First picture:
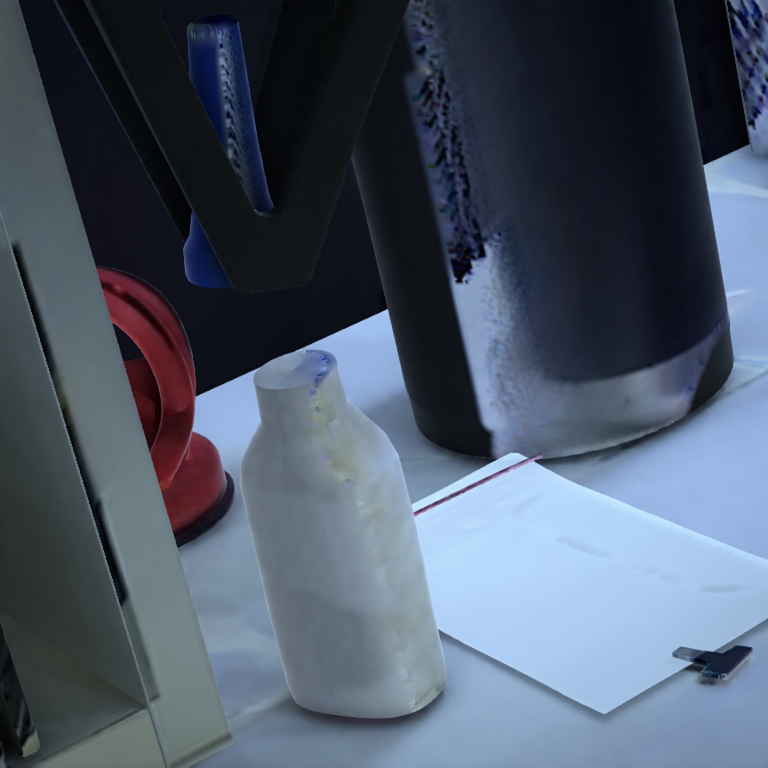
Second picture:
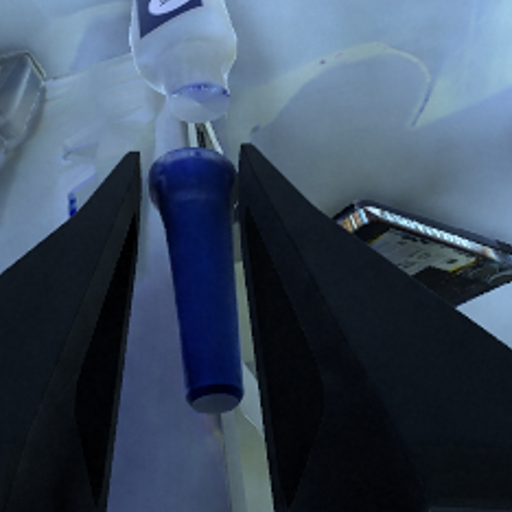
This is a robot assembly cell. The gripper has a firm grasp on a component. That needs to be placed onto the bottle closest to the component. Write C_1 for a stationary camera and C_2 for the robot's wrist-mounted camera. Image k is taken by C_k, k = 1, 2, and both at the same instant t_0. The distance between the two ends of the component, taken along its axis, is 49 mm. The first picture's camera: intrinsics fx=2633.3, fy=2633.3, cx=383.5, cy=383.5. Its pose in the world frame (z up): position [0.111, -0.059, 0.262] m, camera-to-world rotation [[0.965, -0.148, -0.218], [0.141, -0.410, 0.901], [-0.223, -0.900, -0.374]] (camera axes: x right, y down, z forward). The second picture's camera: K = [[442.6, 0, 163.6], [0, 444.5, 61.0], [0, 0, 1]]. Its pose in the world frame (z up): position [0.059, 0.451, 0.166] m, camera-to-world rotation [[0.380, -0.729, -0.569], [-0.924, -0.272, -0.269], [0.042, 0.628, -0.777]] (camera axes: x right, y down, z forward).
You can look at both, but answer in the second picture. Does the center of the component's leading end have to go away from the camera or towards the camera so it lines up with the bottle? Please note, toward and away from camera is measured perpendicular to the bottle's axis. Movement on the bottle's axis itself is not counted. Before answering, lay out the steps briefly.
The second picture: leading end at (192, 176), bottle at (199, 103)
The first picture: leading end at (241, 269), bottle at (294, 368)
Let g be the gap along the axis, d the offset away from the second picture's camera, and s the offset to the right in the second picture
s ≈ -4.5 mm
In the second picture it looks 18.0 mm out along the axis: 0.71 g + 0.71 d + 0.02 s = 18.0
In the first picture it looks 21.2 mm out along the axis: 0.93 g - 0.09 d - 0.35 s = 21.2
Solving: g = 21.5 mm, d = 4.0 mm
So: Towards

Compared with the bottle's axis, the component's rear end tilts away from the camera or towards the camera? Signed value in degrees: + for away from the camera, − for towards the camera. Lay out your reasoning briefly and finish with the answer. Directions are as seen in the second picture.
Leading end at (192, 176)
30 mm back along its center line: (205, 292)
If it were straight, that would be at (205, 299)
The difference has a component of 6.7 px towards the camera
At about 2.22 px/mm, that's 6.7 / 2.22 = 3.0 mm
Its rear end leans asin(3.0 / 30) = 6° that way, so its leading end points away from the camera
So: -6

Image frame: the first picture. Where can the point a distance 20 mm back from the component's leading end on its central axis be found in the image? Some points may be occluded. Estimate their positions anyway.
(226, 170)

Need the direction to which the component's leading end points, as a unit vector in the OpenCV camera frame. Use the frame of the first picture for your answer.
[0.13, 0.93, 0.35]

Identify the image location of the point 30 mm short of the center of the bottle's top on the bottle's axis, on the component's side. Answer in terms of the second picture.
(212, 193)

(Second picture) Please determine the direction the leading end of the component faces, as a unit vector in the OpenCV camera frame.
[-0.03, -0.55, 0.84]

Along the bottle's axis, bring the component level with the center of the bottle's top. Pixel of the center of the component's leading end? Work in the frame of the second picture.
(185, 115)

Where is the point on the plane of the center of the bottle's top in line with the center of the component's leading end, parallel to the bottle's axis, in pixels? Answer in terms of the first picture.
(268, 369)
